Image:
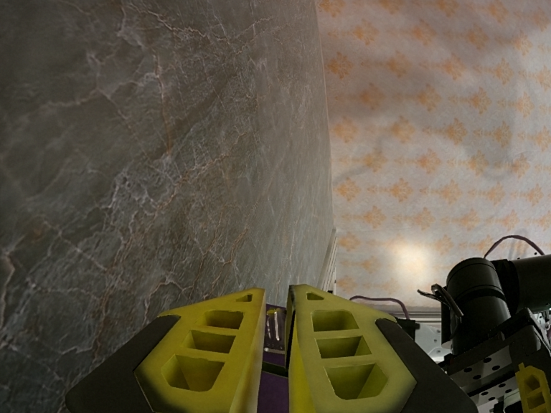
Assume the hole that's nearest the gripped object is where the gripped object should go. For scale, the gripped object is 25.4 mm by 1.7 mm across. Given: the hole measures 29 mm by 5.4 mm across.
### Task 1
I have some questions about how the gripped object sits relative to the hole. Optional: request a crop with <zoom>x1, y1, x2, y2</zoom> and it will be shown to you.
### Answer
<zoom>200, 240, 370, 410</zoom>
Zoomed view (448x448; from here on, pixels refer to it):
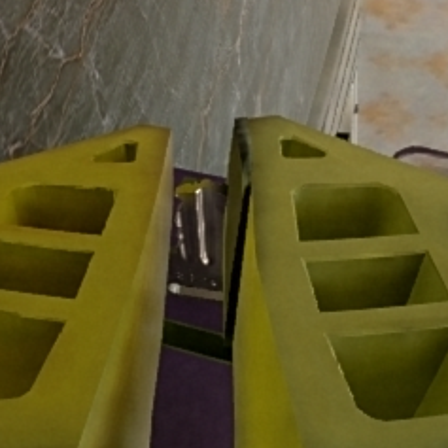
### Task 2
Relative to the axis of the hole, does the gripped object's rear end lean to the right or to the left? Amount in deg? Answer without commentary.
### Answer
Right, 2°
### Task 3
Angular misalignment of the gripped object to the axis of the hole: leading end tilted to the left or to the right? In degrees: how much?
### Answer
Left, 2°
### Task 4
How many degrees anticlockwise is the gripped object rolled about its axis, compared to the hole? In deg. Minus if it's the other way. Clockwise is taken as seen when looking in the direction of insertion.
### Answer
+11
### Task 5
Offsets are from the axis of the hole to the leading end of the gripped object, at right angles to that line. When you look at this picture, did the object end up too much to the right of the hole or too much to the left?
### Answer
right
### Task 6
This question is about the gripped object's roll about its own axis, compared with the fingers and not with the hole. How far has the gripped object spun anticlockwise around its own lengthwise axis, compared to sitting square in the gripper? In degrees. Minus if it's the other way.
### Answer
-9
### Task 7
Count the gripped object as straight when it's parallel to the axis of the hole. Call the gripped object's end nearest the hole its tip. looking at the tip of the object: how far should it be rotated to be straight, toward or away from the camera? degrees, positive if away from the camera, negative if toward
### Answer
-19°
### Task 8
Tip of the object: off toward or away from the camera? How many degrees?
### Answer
Away, 19°
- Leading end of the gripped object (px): [208, 297]
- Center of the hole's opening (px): [182, 336]
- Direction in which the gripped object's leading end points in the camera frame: [0.02, 0.72, 0.69]
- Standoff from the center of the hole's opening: 0.0125 m
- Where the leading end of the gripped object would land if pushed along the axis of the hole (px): [215, 331]
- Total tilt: 19°
